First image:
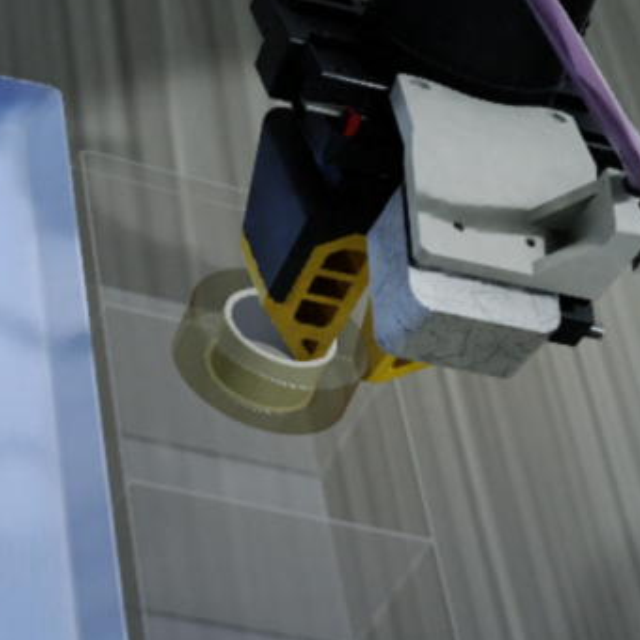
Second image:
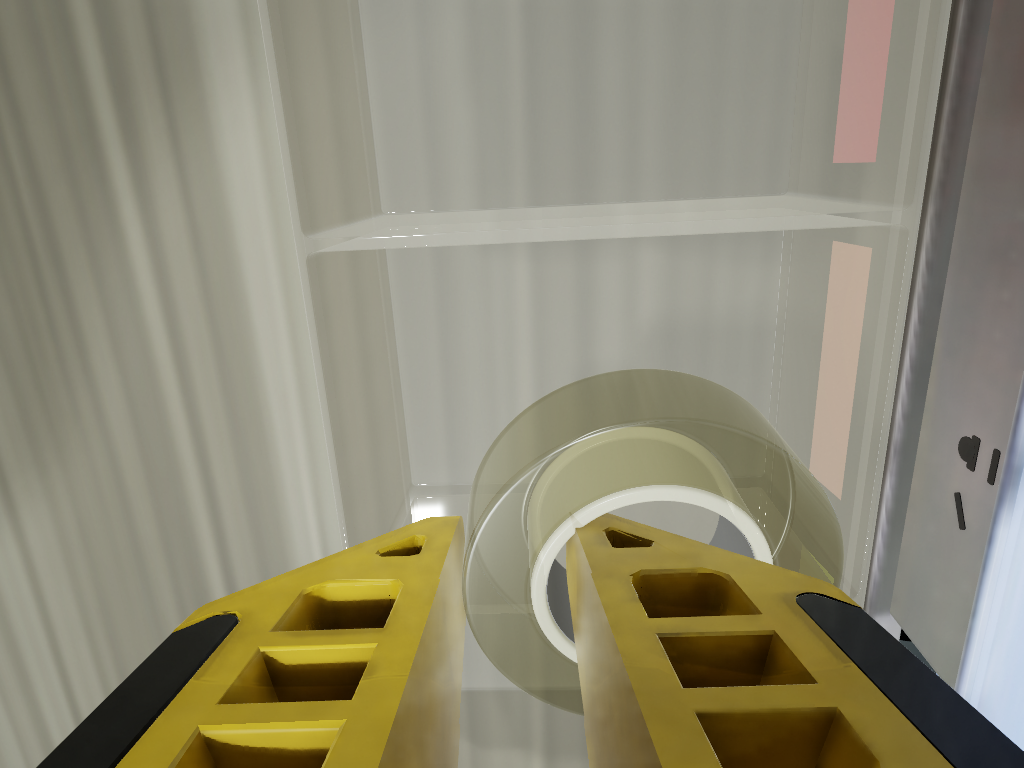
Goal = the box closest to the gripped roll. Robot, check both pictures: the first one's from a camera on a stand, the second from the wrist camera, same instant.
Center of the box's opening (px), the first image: (266, 421)
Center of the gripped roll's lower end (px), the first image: (259, 373)
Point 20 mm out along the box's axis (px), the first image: (295, 373)
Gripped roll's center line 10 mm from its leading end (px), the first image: (271, 347)
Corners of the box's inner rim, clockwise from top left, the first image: (103, 304), (392, 370), (432, 538), (126, 477)
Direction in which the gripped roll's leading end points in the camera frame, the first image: [-0.38, 0.77, 0.51]
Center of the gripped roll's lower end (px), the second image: (630, 516)
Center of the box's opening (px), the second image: (600, 438)
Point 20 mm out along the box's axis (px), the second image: (612, 495)
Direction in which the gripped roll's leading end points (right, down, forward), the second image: [-0.01, -0.40, 0.92]
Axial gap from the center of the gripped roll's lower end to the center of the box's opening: 7.5 mm
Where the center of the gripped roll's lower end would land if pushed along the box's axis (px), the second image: (624, 494)
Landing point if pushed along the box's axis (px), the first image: (248, 391)

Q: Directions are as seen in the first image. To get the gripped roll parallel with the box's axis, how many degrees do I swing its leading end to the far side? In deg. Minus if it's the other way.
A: 3.3

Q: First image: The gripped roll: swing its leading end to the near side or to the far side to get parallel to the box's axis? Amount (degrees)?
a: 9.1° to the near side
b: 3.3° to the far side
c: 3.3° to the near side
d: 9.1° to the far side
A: b

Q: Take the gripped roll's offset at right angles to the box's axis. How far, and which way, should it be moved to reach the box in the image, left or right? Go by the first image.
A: 8.8 mm right

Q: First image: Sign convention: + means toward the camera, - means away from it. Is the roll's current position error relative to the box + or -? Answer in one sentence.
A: The error is -.

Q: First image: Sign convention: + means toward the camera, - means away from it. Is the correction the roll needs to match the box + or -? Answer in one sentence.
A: The correction is +.

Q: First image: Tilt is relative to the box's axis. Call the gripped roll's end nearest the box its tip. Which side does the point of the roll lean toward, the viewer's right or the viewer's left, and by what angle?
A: The viewer's right, 5.1°

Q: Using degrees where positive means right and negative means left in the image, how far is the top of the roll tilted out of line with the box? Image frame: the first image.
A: -5.1°
